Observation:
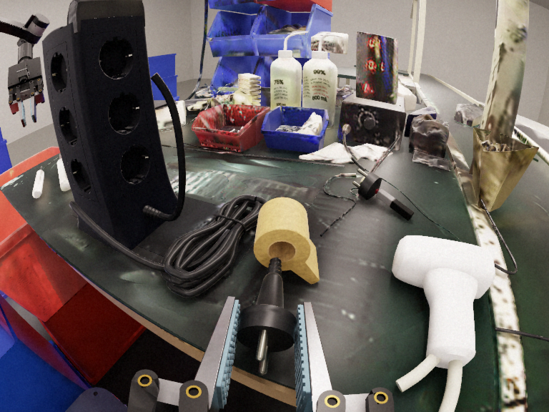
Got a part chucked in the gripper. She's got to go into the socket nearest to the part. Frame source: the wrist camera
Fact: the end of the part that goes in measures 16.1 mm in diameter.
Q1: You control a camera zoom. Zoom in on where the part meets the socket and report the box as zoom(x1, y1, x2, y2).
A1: zoom(220, 220, 340, 340)
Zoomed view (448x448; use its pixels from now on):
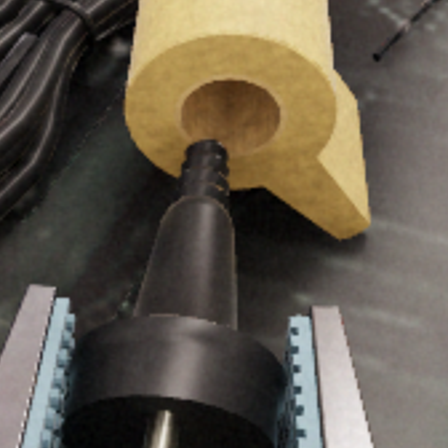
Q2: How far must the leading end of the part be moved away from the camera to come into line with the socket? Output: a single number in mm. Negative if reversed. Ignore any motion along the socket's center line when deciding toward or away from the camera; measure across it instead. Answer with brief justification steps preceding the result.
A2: Leading end at (208, 145), socket at (230, 117)
Gap along the axis ≈ 1.9 mm
Pushed straight in, it lands at (208, 138)
Its miss has a component of 21.7 px farther from the camera
Scale that way ≈ 3.83 px/mm
Offset = 21.7 / 3.83 = 5.7 mm
Answer: -5.7
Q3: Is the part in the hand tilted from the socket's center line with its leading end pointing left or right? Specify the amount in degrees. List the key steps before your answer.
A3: Leading end at (208, 145)
50 mm back along its center line: (178, 367)
If it were straight, that would be at (196, 365)
The difference has a component of 17.9 px left
At about 6.4 px/mm, that's 17.9 / 6.4 = 2.8 mm
Its tail end leans asin(2.8 / 50) = 3° that way, so its leading end points right
Answer: Right, 3°
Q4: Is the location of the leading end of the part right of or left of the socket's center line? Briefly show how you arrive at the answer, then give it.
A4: Leading end at (208, 145), socket at (230, 117)
Gap along the axis ≈ 1.9 mm
Pushed straight in, it lands at (208, 138)
Its miss has a component of 21.4 px left
Scale that way ≈ 5.26 px/mm
Offset = 21.4 / 5.26 = 4.1 mm
Answer: Left
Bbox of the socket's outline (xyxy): [180, 78, 281, 153]
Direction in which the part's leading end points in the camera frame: [0.10, -0.56, 0.83]
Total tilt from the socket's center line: 3°
